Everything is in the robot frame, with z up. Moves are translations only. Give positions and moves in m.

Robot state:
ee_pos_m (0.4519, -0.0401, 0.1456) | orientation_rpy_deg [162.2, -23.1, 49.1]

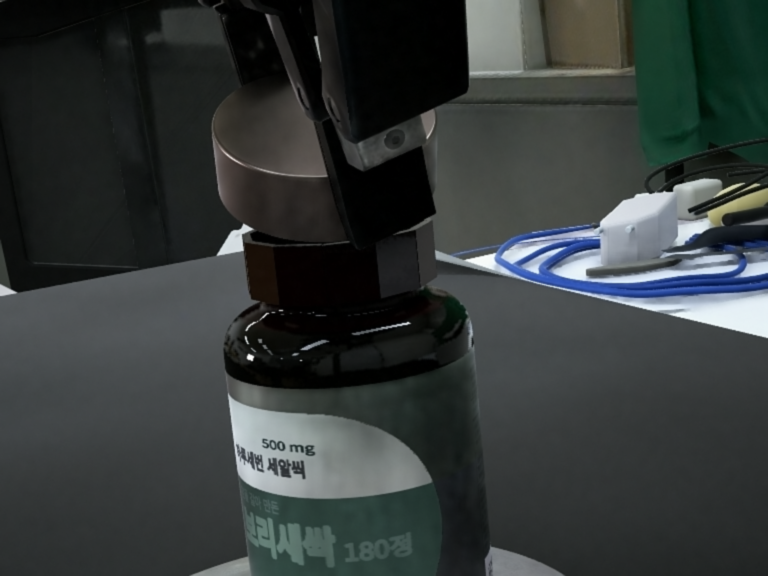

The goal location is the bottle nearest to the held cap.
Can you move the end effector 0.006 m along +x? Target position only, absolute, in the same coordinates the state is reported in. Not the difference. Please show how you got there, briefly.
Now at (0.4519, -0.0401, 0.1456)
Move by (0.0060, 0.0000, 0.0000)
x: 0.4519 + 0.0060 = 0.4579
y: -0.0401 + 0.0000 = -0.0401
z: 0.1456 + 0.0000 = 0.1456
Answer: (0.4579, -0.0401, 0.1456)
